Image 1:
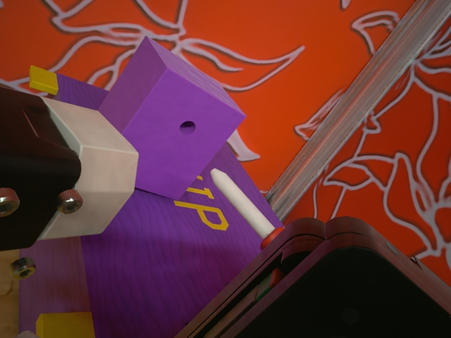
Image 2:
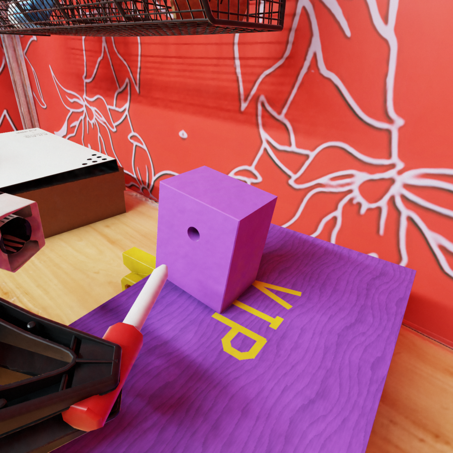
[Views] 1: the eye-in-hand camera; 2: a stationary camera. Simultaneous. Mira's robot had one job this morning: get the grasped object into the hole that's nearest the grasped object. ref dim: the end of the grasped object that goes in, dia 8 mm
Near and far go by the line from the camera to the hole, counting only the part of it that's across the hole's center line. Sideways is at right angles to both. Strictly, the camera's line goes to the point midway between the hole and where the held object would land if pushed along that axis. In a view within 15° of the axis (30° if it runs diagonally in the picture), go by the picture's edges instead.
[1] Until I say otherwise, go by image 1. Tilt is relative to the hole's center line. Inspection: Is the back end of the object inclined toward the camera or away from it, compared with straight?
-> The back end is inclined 23° away from the camera.

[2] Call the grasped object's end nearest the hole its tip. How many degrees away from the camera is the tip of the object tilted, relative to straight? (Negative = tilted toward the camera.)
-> -23°

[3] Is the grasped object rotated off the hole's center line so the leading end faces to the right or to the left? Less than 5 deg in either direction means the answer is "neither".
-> left

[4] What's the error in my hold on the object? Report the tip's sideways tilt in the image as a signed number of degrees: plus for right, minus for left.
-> -10°

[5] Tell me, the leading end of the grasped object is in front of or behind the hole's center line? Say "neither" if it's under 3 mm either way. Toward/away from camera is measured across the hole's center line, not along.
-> behind

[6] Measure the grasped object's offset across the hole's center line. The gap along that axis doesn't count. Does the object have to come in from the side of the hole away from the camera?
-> Yes
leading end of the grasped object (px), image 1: [212, 170]
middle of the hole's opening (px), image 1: [187, 128]
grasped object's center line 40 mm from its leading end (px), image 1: [265, 230]
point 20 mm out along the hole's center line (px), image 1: [199, 149]
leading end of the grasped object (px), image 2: [164, 266]
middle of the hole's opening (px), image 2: [193, 234]
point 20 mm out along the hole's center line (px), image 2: [169, 247]
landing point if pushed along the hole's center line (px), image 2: [201, 243]
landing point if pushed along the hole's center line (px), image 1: [192, 137]

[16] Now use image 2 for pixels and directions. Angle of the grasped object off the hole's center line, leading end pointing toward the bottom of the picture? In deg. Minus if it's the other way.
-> -19

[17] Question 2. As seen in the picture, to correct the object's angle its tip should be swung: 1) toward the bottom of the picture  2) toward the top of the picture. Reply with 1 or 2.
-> 1
